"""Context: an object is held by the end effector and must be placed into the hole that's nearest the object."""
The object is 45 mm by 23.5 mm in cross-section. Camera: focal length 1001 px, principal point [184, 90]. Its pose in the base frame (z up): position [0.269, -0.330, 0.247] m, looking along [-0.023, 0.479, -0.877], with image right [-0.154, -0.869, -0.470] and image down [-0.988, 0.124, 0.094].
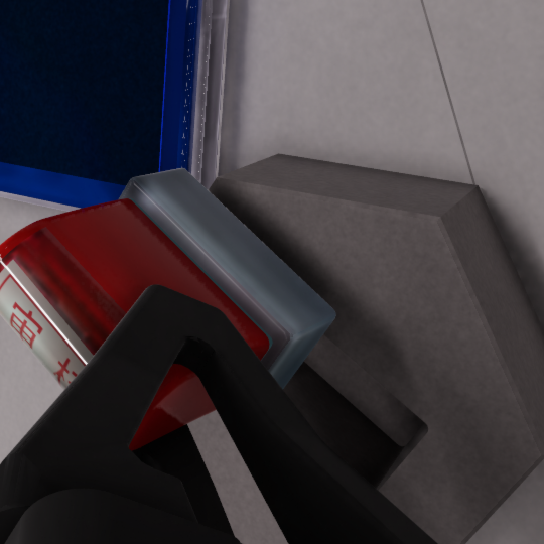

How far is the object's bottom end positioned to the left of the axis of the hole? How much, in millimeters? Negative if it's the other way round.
+12.6

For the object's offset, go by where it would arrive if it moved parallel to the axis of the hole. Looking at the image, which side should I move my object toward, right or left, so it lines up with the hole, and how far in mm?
Right, 12.6 mm

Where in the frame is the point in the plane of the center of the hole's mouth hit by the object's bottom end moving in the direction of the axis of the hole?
[252, 263]

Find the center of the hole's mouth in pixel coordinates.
[305, 390]

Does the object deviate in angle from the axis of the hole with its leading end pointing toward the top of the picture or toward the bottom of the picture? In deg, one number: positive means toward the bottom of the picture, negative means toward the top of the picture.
+2

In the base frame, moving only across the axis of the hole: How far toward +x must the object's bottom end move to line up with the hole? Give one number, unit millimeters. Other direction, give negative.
-27.9

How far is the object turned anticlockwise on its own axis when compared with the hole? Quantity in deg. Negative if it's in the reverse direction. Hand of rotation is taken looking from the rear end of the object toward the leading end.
0

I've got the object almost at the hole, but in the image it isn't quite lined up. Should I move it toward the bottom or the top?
bottom

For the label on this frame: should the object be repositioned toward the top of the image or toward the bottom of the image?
Bottom

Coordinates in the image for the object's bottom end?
[228, 278]

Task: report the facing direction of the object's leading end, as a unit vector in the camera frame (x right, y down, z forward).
[0.58, -0.05, 0.82]

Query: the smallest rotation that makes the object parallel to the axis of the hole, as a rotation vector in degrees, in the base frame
[7, -3, 0]

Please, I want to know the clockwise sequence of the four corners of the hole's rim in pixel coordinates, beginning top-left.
[253, 273], [431, 428], [359, 512], [193, 357]

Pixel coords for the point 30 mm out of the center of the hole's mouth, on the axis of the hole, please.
[247, 448]

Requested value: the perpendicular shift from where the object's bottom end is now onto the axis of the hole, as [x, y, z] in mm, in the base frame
[-27.9, -7.8, 0.0]

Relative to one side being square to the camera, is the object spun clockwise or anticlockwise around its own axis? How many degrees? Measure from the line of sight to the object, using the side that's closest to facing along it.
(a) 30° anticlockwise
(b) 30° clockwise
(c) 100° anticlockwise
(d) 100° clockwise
a

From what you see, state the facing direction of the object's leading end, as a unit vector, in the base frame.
[-0.06, -0.12, -0.99]

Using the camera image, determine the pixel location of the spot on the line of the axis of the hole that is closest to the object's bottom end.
[284, 411]

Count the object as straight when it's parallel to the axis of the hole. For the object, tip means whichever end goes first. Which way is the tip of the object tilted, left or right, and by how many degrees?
Right, 7 degrees

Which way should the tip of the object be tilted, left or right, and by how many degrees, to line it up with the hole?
Left, 7 degrees

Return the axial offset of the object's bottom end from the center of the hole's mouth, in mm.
12.0
